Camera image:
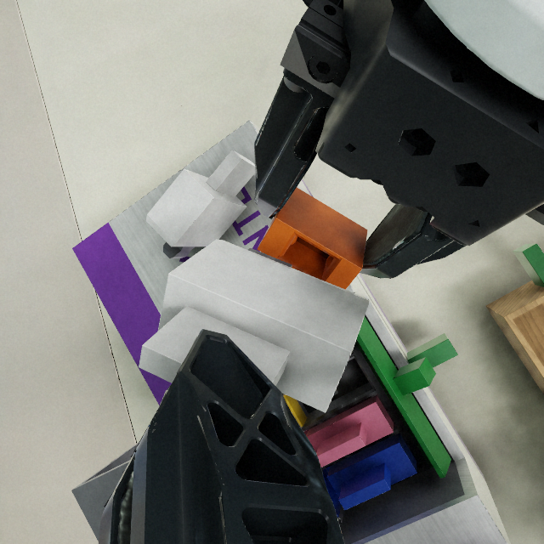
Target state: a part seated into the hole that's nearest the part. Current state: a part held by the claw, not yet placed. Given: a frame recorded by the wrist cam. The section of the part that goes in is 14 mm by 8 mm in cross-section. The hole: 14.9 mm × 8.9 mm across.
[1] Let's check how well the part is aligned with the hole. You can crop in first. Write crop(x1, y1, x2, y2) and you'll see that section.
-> crop(170, 130, 440, 400)
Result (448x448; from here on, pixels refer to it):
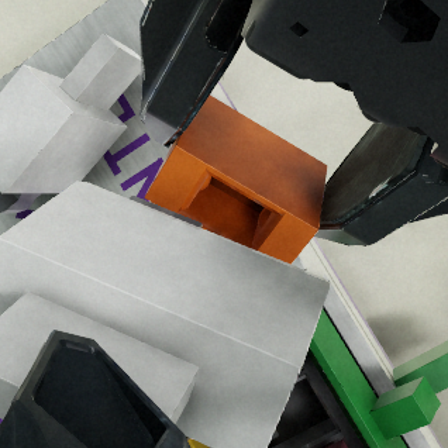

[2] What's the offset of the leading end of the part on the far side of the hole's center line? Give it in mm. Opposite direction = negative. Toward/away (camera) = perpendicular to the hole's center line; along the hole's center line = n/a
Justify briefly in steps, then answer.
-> Leading end at (166, 222), hole at (229, 212)
Gap along the axis ≈ 11.2 mm
Pushed straight in, it lands at (180, 192)
Its miss has a component of 1.5 px towards the camera
Scale that way ≈ 4.33 px/mm
Offset = 1.5 / 4.33 = 0.3 mm
=> -0.3

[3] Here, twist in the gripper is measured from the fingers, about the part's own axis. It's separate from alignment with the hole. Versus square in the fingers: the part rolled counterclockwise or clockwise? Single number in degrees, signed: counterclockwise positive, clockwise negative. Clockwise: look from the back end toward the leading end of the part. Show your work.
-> Across its leading end, its midline runs from (136, 209) to (198, 234)
Square in the fingers, that would run from (138, 203) to (195, 241)
So it's rolled about 13° counterclockwise
=> 13

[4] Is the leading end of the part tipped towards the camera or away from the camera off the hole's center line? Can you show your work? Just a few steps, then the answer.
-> Leading end at (166, 222)
50 mm back along its center line: (37, 360)
If it were straight, that would be at (79, 420)
The difference has a component of 34.7 px towards the camera
At about 5.24 px/mm, that's 34.7 / 5.24 = 6.6 mm
Its back end leans asin(6.6 / 50) = 8° that way, so its leading end points away from the camera
=> away

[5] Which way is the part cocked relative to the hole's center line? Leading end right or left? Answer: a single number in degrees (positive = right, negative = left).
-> 9

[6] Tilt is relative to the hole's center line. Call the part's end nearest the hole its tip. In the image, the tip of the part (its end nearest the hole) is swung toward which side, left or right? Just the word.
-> right

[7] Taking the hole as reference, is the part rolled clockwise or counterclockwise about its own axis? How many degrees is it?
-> 14° counterclockwise

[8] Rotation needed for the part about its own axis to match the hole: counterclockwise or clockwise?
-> clockwise

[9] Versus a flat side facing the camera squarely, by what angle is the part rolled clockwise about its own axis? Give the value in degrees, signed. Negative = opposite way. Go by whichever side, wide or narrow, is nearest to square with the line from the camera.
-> -24

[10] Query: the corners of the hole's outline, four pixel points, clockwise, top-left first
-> (206, 173), (278, 214), (252, 250), (182, 210)

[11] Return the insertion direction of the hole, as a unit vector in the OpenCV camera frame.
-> [0.23, -0.53, 0.81]

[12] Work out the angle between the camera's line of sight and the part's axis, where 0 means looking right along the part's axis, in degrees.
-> 29

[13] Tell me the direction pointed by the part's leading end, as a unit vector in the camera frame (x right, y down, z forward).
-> [0.33, -0.37, 0.87]
